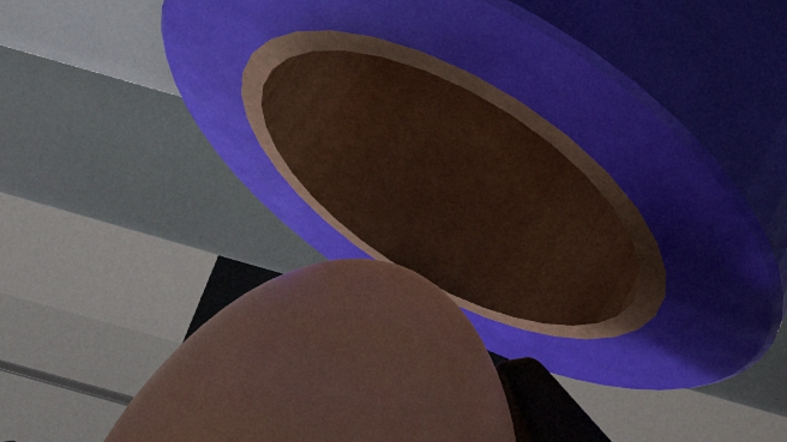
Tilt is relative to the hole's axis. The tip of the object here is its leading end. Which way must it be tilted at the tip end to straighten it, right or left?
right
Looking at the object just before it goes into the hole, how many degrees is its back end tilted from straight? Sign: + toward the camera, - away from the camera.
-3°
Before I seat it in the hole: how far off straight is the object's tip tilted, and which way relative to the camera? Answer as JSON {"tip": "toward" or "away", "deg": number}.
{"tip": "toward", "deg": 3}
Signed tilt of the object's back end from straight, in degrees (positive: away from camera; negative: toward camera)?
+3°
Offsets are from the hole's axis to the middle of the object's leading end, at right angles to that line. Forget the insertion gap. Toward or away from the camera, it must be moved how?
Toward the camera
